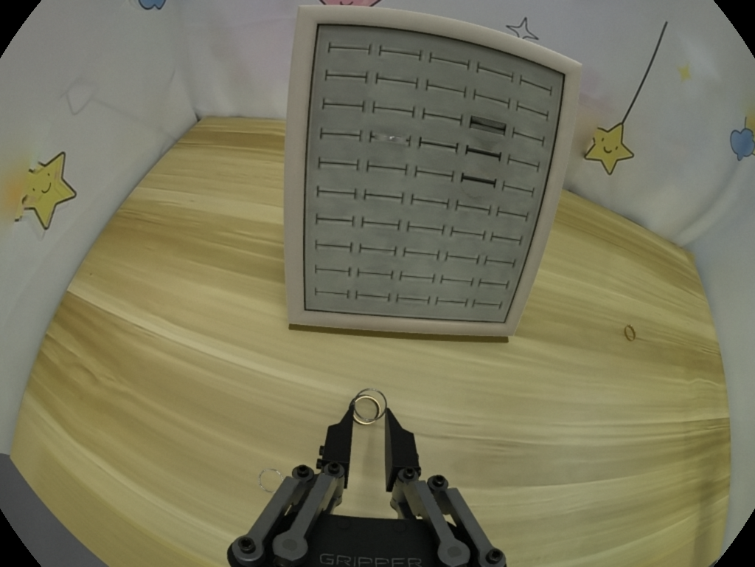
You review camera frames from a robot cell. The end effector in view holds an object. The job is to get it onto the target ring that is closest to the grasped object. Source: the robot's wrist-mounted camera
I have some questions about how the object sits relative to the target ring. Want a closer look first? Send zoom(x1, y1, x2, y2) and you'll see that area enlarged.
zoom(330, 370, 430, 470)
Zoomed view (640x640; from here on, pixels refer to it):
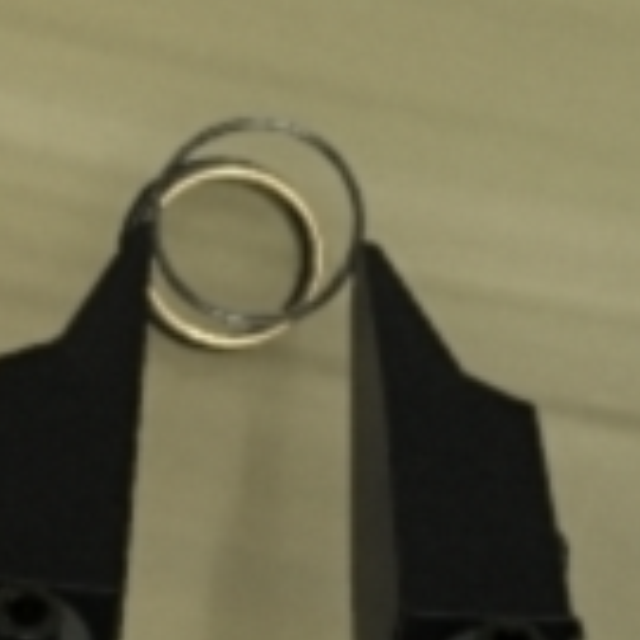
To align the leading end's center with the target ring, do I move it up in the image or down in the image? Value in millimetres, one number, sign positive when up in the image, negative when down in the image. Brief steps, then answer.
Leading end at (256, 221), target ring at (232, 255)
Gap along the axis ≈ 32.0 mm
Pushed straight on, it lands at (230, 258)
Its miss has a component of 2.6 px down in the image
Scale that way ≈ 8.49 px/mm
Offset = 2.6 / 8.49 = 0.3 mm
So: +0.3
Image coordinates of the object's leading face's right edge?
(363, 223)
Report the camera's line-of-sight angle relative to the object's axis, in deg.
6
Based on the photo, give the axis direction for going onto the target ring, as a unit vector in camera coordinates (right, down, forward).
[-0.11, 0.51, 0.85]
